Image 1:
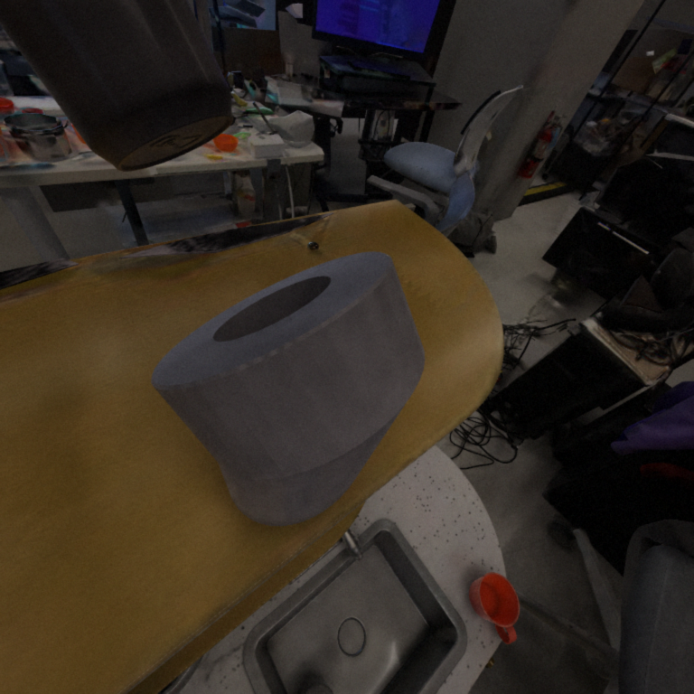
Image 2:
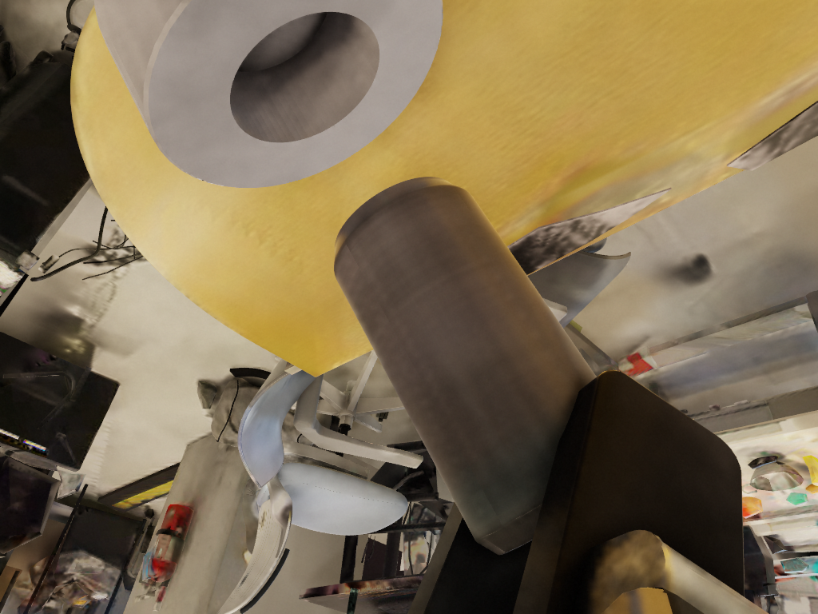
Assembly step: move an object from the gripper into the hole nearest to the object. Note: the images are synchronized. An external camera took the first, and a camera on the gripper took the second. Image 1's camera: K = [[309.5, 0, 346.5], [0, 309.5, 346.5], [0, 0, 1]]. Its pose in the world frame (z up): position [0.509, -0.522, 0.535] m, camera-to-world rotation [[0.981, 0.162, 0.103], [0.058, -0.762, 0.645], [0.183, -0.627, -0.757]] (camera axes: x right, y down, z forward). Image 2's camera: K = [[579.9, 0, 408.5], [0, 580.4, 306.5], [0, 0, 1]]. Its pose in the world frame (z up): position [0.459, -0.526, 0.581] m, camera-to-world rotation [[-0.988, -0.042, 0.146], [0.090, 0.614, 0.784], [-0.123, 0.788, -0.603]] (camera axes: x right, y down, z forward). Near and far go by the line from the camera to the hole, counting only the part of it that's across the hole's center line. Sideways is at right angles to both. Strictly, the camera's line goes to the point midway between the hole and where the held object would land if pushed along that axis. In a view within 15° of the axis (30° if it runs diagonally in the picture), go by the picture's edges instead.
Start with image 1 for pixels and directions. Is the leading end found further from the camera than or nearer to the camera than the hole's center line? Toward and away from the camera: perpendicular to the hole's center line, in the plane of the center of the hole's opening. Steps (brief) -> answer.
Image 1: leading end at x=178, y=145, hole at x=272, y=305
Image 2: leading end at x=396, y=225, hole at x=308, y=84
Let g be the gap along the axis, d the offset away from image 1's camera, and s the offset to the right in image 1
s ≈ -0.7 mm
In image 1 it looks 35.2 mm out along the axis: 0.98 g + 0.2 d = 35.2
In image 2 it looks 27.0 mm out along the axis: 0.78 g + 0.6 d + 0.17 s = 27.0
Solving: g = 36.3 mm, d = -2.0 mm
Final answer: Nearer
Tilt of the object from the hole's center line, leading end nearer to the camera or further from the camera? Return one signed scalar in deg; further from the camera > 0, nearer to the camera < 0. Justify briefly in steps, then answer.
If it were straight, the object would be seen about 105° from end-on
It's seen about 99° from end-on
Its rear end leans 105 - 99 = 6° nearer to the camera, so its leading end points further from the camera
Final answer: 6
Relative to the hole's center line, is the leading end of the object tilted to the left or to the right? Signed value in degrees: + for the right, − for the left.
1
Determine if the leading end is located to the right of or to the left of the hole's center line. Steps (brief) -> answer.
Leading end at x=178, y=145, hole at x=272, y=305
Gap along the axis ≈ 36.3 mm
Pushed straight in, it lands at x=270, y=308
Its miss has a component of 2.8 px to the left
Scale that way ≈ 4.11 px/mm
Offset = 2.8 / 4.11 = 0.7 mm
Final answer: Left
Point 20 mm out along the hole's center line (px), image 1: x=228, y=226
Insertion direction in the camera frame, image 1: [0.39, 0.82, 0.42]
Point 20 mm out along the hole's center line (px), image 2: x=355, y=160
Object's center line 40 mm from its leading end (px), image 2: x=517, y=425
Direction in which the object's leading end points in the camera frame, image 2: [-0.47, -0.81, 0.37]
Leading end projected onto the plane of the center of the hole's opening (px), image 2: x=304, y=77
